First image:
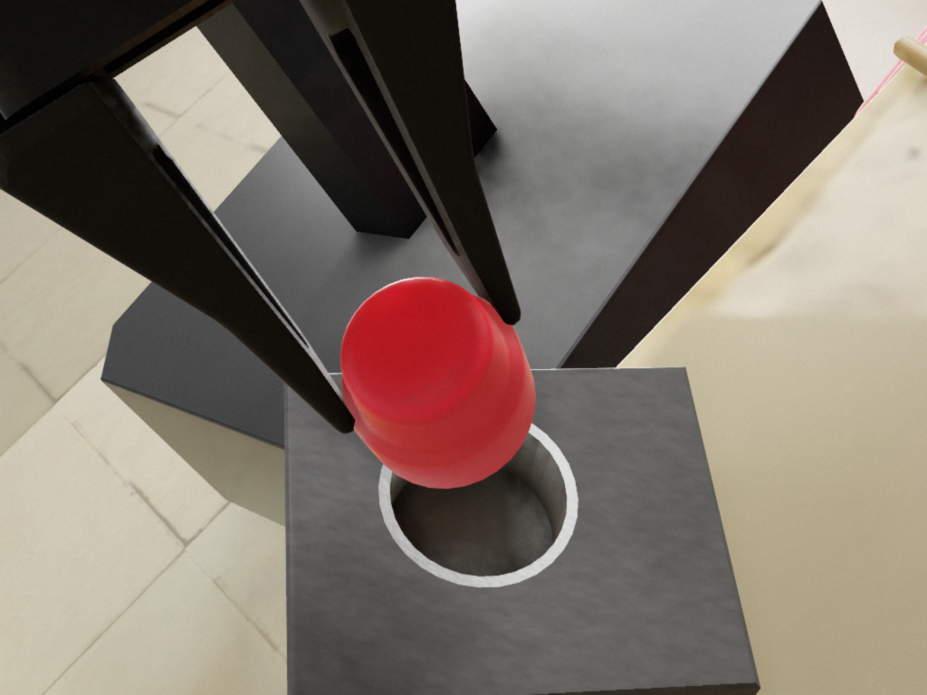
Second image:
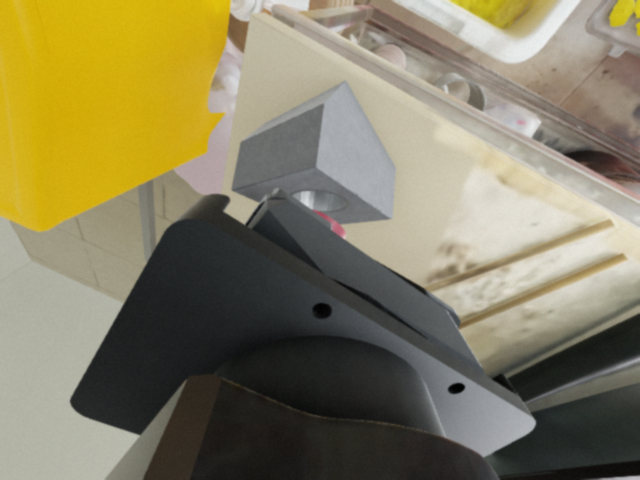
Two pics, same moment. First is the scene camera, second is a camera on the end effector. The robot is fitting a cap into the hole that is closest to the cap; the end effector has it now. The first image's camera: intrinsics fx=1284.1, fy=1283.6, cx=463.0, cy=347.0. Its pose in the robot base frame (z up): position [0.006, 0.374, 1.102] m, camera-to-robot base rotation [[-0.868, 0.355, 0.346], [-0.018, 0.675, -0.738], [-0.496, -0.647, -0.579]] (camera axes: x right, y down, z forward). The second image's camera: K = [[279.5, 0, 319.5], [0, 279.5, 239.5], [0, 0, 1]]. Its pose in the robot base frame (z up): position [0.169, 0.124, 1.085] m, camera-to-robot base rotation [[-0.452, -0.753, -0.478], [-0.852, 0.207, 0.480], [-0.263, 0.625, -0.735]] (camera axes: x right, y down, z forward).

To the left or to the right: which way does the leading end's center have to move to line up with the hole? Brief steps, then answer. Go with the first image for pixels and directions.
Leading end at (448,401), hole at (479,492)
Gap along the axis ≈ 17.6 mm
Pushed straight in, it lands at (440,450)
Its miss has a component of 45.3 px to the left
Scale that way ≈ 5.05 px/mm
Offset = 45.3 / 5.05 = 9.0 mm
Answer: right
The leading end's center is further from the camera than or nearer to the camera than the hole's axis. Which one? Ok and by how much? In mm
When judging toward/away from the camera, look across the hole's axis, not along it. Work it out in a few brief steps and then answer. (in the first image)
The first image: leading end at (448,401), hole at (479,492)
The second image: leading end at (320,223), hole at (318,202)
Let g be the gap along the axis, d the offset away from the first image's camera, and s the offset to the right in the first image
s ≈ -9.0 mm
In the first image it looks 15.5 mm out along the axis: 0.51 g + 0.86 d + 0.03 s = 15.5
In the second image it looks 12.4 mm out along the axis: 0.94 g - 0.16 d + 0.31 s = 12.4
Solving: g = 17.5 mm, d = 8.0 mm
Answer: further, 8.0 mm
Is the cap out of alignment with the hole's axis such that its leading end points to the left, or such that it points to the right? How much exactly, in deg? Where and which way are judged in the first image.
right, 13°
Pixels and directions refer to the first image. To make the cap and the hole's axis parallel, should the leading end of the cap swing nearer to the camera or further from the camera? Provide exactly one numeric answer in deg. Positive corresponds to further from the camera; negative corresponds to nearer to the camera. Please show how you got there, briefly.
Leading end at (448,401)
30 mm back along its center line: (414,343)
If it were straight, that would be at (463,303)
The difference has a component of 40.9 px nearer to the camera
At about 4.7 px/mm, that's 40.9 / 4.7 = 8.7 mm
Its rear end leans asin(8.7 / 30) = 17° that way, so its leading end points further from the camera
Answer: -17
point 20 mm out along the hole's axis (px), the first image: (490,438)
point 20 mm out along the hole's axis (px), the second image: (314,231)
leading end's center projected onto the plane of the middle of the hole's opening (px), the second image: (323,195)
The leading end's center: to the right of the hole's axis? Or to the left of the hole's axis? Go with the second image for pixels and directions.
right
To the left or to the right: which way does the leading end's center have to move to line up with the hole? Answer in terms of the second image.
left
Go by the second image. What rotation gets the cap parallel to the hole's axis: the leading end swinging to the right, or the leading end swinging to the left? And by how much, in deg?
left, 21°
